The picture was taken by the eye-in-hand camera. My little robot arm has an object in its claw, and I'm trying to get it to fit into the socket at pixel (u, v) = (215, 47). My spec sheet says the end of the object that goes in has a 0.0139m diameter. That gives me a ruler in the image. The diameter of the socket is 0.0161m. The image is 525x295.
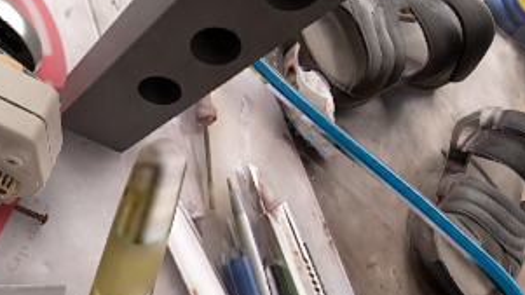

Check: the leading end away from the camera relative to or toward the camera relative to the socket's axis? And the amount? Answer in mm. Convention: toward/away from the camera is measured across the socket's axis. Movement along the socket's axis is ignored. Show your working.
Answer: Leading end at (167, 143), socket at (215, 47)
Gap along the axis ≈ 34.8 mm
Pushed straight in, it lands at (178, 49)
Its miss has a component of 6.4 px away from the camera
Scale that way ≈ 2.33 px/mm
Offset = 6.4 / 2.33 = 2.7 mm
=> 2.7 mm away
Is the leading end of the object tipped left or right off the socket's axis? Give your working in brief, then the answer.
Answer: Leading end at (167, 143)
30 mm back along its center line: (136, 245)
If it were straight, that would be at (154, 248)
The difference has a component of 18.9 px left
At about 4.1 px/mm, that's 18.9 / 4.1 = 4.6 mm
Its tail end leans asin(4.6 / 30) = 9° that way, so its leading end points right
=> Right
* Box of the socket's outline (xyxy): [190, 27, 241, 65]
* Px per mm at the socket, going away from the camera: 2.4
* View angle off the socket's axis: 45°
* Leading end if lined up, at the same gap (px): (209, 142)
